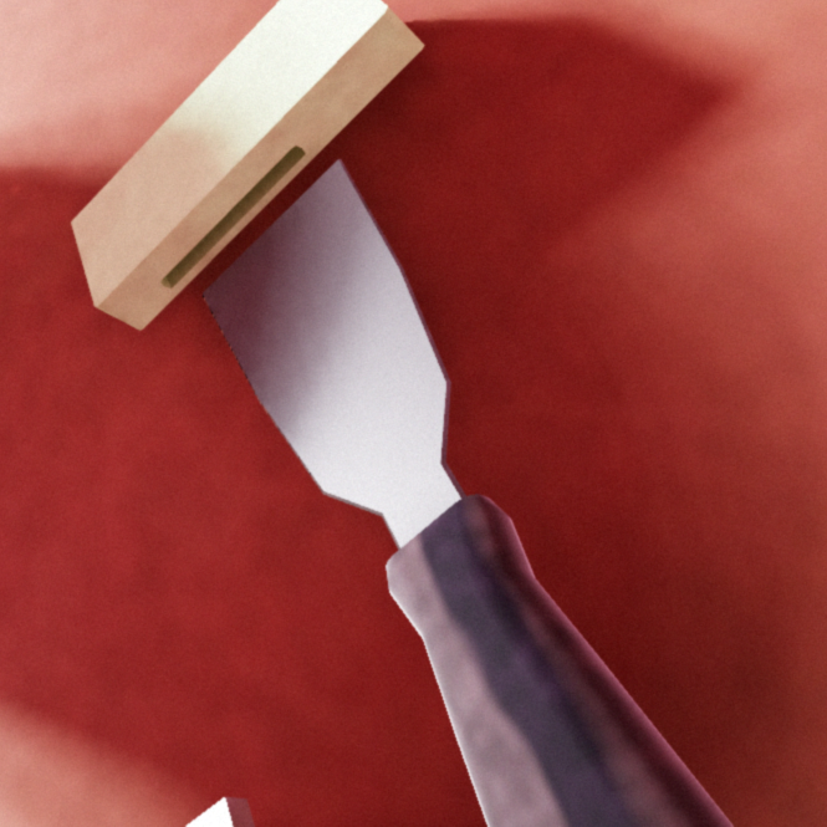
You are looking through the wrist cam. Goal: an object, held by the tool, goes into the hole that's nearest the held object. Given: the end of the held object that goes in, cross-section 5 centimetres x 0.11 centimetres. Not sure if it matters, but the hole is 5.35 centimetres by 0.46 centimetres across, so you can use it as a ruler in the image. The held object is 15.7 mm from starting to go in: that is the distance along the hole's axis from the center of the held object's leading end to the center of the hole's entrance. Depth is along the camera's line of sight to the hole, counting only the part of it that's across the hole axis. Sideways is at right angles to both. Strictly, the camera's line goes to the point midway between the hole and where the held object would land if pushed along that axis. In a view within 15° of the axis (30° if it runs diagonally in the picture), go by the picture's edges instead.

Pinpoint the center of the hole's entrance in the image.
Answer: x=231, y=218
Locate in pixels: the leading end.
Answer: x=269, y=228
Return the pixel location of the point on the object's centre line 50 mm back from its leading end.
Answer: x=347, y=369
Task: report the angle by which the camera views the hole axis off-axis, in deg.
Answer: 40°
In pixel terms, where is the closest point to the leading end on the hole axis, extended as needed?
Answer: x=250, y=254
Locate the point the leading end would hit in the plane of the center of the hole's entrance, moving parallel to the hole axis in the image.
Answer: x=250, y=194
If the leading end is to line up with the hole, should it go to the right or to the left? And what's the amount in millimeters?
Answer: Left, 7.5 mm
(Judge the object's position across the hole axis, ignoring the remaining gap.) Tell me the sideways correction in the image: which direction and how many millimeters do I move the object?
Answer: Left, 7.5 mm
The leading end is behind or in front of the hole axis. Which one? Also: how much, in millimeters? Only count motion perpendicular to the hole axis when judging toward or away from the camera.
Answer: In front, 4.4 mm
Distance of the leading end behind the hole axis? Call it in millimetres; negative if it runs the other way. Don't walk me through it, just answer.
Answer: -4.4
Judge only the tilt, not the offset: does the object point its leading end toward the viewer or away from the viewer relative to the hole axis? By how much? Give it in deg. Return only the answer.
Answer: 0°
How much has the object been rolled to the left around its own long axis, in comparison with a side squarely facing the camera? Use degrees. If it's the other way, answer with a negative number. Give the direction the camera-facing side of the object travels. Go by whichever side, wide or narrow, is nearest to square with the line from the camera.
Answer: +21
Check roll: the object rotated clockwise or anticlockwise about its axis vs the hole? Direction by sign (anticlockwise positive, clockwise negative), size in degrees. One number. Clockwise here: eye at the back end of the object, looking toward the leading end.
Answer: 0
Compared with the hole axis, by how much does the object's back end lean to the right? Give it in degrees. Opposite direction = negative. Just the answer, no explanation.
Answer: -1
